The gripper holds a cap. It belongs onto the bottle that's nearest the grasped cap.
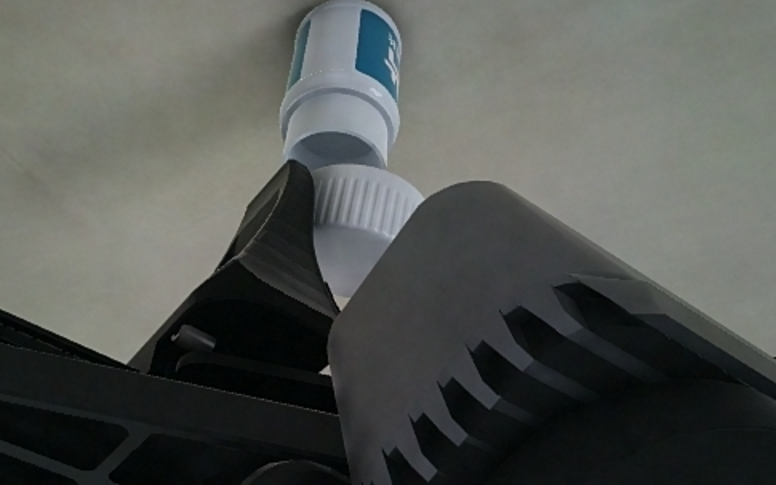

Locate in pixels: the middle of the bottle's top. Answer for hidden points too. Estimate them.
x=333, y=170
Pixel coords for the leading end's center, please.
x=360, y=207
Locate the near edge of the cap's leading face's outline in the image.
x=364, y=164
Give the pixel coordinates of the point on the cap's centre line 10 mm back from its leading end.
x=354, y=239
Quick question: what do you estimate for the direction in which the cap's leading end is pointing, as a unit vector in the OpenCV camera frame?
[0.20, -0.82, 0.53]
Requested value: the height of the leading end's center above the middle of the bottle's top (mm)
23.8 mm
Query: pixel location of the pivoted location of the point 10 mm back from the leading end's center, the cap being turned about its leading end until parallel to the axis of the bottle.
x=358, y=235
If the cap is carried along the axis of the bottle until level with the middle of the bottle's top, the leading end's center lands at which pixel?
x=364, y=149
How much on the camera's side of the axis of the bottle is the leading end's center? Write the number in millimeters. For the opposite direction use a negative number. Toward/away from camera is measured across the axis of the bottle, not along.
8.9
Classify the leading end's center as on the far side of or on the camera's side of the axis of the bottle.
Camera's side
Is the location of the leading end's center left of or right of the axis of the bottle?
Right
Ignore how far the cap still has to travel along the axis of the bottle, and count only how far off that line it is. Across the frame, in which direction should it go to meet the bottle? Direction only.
left
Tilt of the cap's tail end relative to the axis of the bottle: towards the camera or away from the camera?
Away
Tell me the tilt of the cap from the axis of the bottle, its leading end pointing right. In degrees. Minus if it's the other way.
5.4
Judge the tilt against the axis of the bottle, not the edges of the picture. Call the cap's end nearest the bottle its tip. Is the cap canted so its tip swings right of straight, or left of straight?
Right
